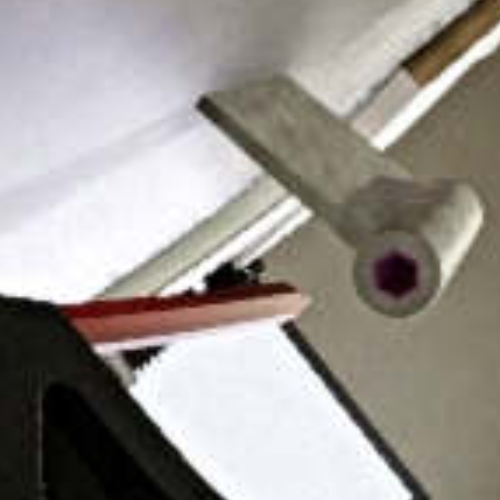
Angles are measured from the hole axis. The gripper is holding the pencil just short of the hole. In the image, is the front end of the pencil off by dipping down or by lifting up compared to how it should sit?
down

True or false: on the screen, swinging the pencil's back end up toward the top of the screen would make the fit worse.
True

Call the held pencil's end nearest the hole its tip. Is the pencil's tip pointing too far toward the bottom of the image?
Yes

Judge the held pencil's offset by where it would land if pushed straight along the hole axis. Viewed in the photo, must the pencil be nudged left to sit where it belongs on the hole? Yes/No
No

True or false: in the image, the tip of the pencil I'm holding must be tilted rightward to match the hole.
False

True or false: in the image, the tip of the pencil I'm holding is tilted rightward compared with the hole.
True

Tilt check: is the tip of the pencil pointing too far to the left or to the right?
right
